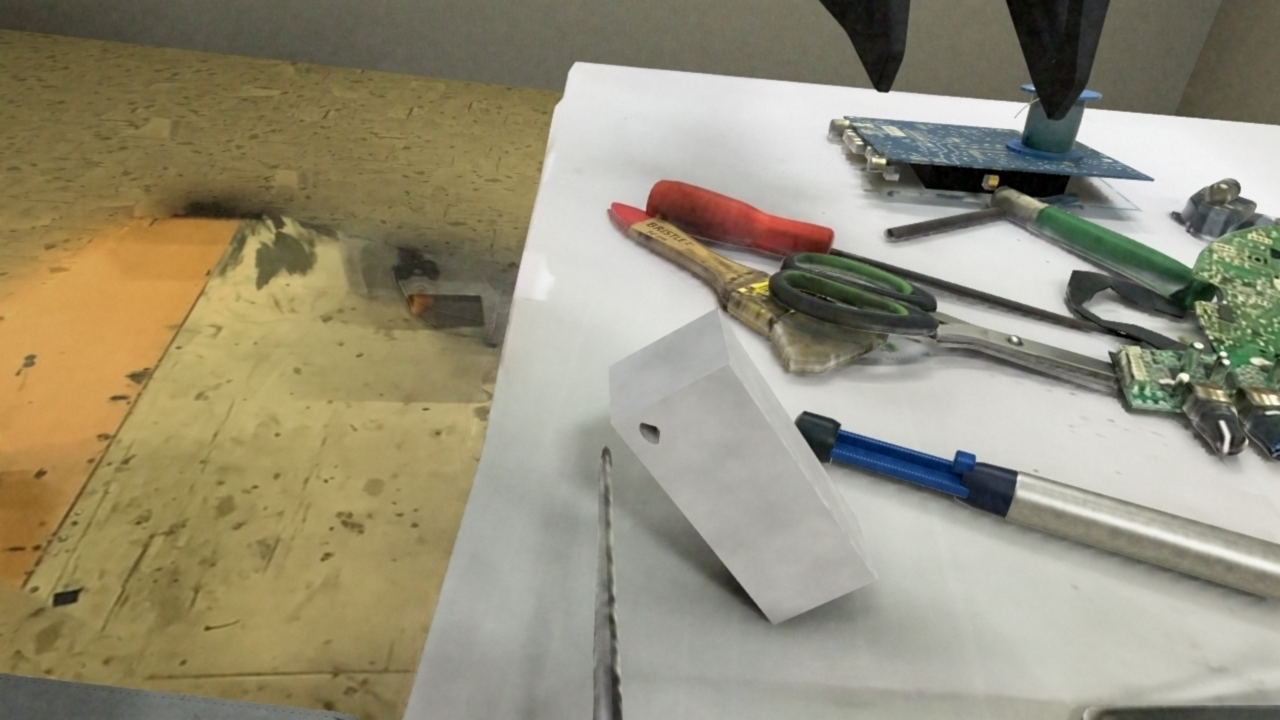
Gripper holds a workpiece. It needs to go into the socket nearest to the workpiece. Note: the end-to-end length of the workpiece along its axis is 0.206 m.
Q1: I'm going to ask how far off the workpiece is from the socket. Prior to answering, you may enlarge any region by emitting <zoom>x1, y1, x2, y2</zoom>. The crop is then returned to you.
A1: <zoom>500, 330, 690, 520</zoom>
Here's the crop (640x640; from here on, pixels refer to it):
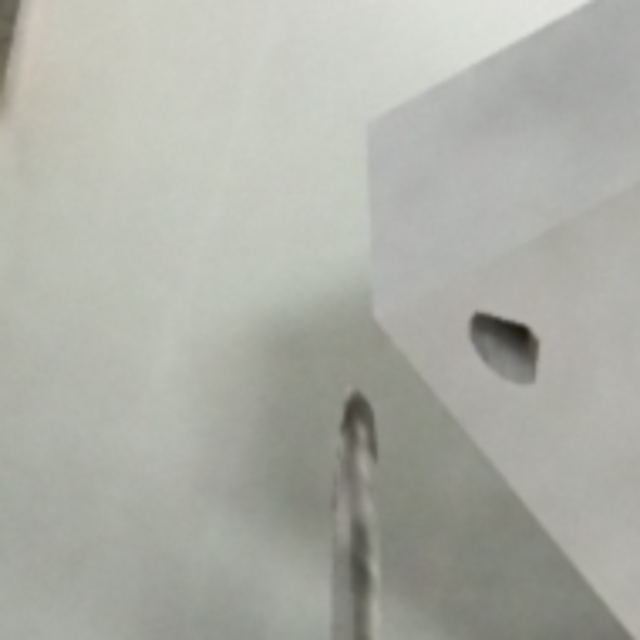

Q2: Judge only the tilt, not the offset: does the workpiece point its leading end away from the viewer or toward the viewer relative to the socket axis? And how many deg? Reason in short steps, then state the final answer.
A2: Leading end at (358, 398)
10 mm back along its center line: (358, 487)
If it were straight, that would be at (362, 492)
The difference has a component of 5.4 px toward the viewer
At about 11.45 px/mm, that's 5.4 / 11.45 = 0.5 mm
Its tail end leans asin(0.5 / 10) = 3° that way, so its leading end points away from the viewer
Answer: away, 3°

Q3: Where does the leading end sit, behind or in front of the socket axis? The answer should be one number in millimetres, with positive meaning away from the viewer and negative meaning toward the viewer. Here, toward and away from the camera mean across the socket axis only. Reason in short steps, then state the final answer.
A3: Leading end at (358, 398), socket at (508, 346)
Gap along the axis ≈ 10.2 mm
Pushed straight in, it lands at (356, 309)
Its miss has a component of 47.1 px toward the viewer
Scale that way ≈ 10.91 px/mm
Offset = 47.1 / 10.91 = 4.3 mm
Answer: -4.3
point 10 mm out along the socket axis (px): (516, 434)
